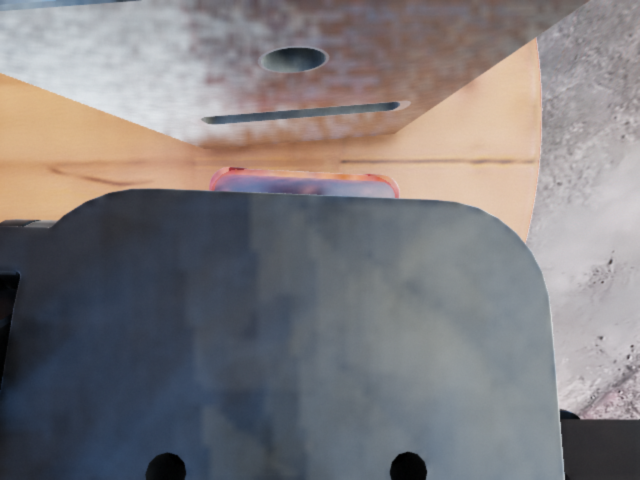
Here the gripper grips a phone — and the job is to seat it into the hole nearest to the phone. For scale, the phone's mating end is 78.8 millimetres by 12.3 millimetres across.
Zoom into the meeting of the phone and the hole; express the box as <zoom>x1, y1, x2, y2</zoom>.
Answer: <zoom>130, 0, 520, 390</zoom>
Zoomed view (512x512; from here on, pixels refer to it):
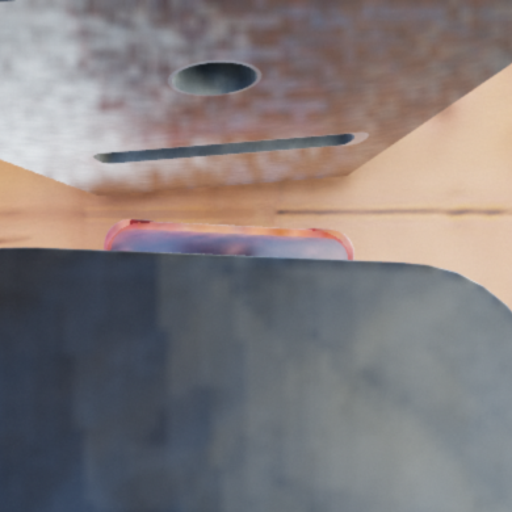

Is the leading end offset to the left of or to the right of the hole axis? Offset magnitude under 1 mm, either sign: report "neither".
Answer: neither

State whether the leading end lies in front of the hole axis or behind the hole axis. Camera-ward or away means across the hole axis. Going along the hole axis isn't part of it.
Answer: in front

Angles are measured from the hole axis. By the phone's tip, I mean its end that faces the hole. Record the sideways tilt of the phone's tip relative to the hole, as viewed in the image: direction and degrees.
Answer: Right, 7°

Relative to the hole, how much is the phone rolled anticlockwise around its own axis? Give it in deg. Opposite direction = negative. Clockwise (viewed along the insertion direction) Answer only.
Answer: -2

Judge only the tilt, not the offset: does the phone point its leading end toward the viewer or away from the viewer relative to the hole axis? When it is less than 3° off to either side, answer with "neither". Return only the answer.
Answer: neither

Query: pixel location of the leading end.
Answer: [232, 224]

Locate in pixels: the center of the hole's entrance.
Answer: [225, 149]

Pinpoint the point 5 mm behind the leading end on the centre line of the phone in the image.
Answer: [232, 240]

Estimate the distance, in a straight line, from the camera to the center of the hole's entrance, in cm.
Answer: 15.4 cm

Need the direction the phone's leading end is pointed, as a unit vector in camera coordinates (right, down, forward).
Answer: [0.05, -0.99, -0.11]

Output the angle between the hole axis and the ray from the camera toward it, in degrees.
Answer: 78°

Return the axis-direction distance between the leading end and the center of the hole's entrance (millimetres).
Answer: 24.0 mm

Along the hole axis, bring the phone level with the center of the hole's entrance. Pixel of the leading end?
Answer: [226, 145]
